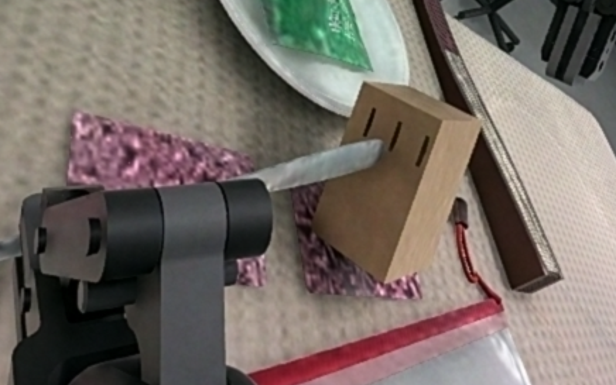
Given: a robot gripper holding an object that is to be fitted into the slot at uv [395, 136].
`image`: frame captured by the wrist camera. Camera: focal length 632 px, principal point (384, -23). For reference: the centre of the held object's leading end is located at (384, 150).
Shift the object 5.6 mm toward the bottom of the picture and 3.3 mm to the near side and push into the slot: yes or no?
No. That move goes the wrong way. Tilt the object's back end 7.4° toward the top of the picture and 7.9° to the near side, pivoting on its leading end. Move the object 5.6 mm toward the top of the picture and 3.3 mm to the near side. Then push it straight in.
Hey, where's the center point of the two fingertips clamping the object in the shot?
(64, 238)
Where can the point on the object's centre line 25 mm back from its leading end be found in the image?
(345, 160)
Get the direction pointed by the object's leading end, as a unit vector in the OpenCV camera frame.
[0.64, 0.05, 0.77]
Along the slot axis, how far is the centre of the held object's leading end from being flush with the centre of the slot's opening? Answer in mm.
4.2 mm
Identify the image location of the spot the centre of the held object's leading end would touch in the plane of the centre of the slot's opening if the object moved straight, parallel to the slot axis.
(389, 150)
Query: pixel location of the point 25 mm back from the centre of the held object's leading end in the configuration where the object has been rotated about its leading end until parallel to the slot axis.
(351, 152)
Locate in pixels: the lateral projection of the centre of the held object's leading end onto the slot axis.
(390, 136)
